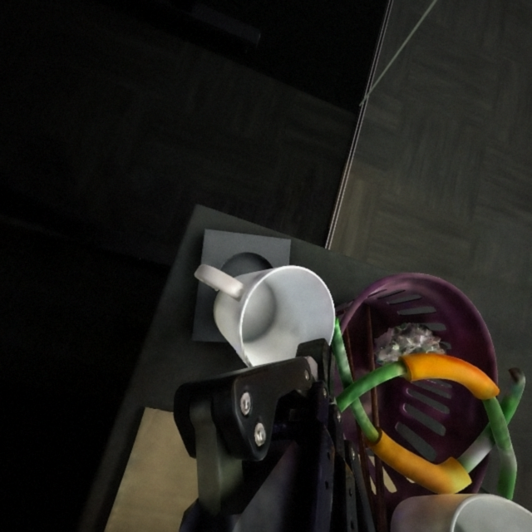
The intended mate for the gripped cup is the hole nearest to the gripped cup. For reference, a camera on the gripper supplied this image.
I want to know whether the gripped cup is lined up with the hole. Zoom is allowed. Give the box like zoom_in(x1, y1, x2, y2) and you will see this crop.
zoom_in(150, 190, 340, 380)
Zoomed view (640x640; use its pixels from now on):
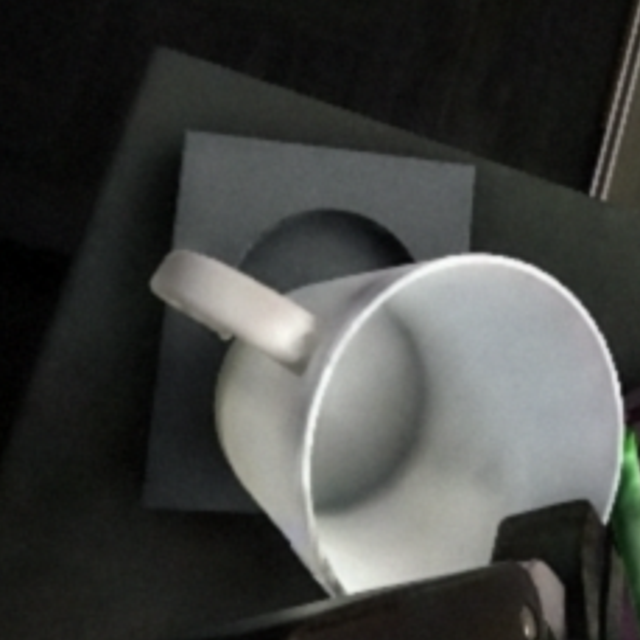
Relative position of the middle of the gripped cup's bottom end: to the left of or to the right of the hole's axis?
left
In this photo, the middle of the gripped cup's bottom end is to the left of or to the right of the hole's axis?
left
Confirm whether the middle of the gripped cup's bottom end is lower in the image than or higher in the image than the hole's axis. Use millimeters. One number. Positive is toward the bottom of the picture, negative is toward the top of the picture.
25
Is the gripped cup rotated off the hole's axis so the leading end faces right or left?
left
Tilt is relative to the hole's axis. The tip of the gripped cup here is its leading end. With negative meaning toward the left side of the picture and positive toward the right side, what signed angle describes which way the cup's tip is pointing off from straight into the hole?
-18°
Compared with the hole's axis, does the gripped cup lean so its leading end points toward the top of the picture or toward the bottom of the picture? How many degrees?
2 degrees up
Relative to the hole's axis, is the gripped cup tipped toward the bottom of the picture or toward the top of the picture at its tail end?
down
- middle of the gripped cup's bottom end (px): (322, 395)
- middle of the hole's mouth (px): (326, 310)
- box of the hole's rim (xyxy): [223, 209, 425, 414]
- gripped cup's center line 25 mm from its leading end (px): (358, 407)
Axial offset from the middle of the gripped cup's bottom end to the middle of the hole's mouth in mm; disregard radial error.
Hard to tell from nearly end-on: about 1 to 26 mm. A look from the side would settle it.
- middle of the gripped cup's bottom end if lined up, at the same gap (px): (332, 308)
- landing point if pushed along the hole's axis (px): (317, 388)
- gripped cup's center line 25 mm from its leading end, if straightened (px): (329, 404)
